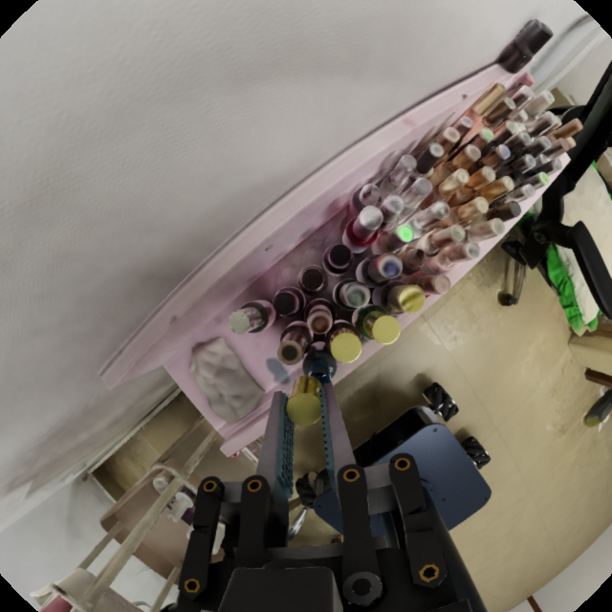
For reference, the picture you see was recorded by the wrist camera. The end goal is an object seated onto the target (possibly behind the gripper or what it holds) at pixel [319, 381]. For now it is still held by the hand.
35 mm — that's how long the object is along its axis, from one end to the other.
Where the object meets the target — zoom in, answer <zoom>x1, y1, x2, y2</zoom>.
<zoom>250, 330, 350, 430</zoom>
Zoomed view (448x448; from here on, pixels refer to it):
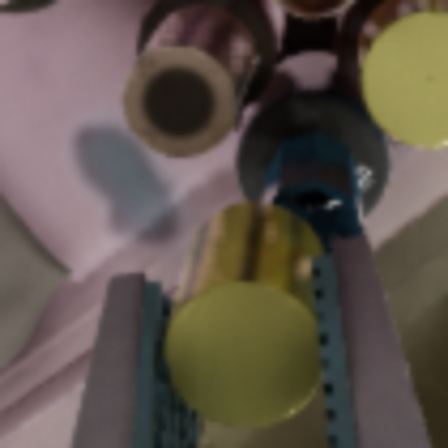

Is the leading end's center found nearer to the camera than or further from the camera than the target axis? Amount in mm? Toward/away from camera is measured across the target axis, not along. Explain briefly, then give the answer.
Leading end at (255, 267), target at (311, 230)
Gap along the axis ≈ 5.0 mm
Pushed straight on, it lands at (257, 256)
Its miss has a component of 29.7 px further from the camera
Scale that way ≈ 6.1 px/mm
Offset = 29.7 / 6.1 = 4.9 mm
So: 4.9 mm further
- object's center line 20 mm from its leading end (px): (250, 314)
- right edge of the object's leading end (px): (325, 272)
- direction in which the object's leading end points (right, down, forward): [0.04, -0.03, 1.00]
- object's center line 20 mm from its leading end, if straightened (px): (248, 316)
